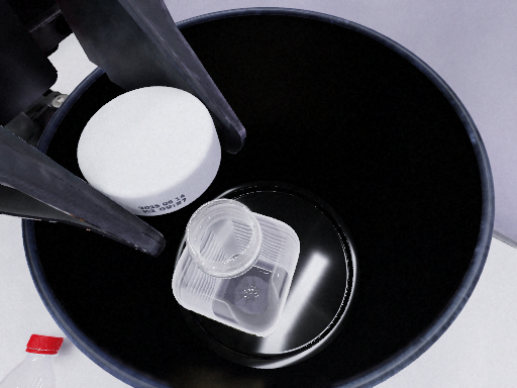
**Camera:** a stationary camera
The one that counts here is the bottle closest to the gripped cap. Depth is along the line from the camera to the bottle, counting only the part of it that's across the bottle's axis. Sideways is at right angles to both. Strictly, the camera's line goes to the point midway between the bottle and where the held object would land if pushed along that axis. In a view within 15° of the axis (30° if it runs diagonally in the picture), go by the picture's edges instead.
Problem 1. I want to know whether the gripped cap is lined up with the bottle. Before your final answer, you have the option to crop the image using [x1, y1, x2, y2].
[70, 70, 320, 320]
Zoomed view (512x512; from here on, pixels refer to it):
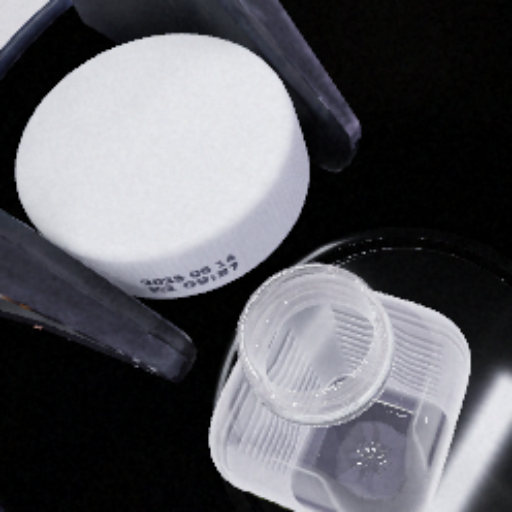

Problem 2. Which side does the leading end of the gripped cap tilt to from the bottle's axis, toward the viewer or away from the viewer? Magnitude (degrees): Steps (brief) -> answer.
If it were straight, the gripped cap would be seen about 39° from end-on
It's seen about 39° from end-on
Its back end leans 39 - 39 = 0°
Answer: 0 degrees

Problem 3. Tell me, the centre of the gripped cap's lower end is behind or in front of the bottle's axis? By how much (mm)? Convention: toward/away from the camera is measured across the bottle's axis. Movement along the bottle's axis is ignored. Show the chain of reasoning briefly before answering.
Leading end at (184,182), bottle at (308,326)
Gap along the axis ≈ 60.0 mm
Pushed straight on, it lands at (270,316)
Its miss has a component of 27.6 px away from the viewer
Scale that way ≈ 3.73 px/mm
Offset = 27.6 / 3.73 = 7.4 mm
Answer: Behind, 7.4 mm
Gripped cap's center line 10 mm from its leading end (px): (159,143)
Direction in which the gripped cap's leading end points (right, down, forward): [0.06, 0.44, 0.89]
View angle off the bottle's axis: 22 degrees
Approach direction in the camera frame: [0.05, 0.45, 0.89]
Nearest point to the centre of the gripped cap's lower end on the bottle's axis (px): (244,195)
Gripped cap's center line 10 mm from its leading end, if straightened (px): (160,143)
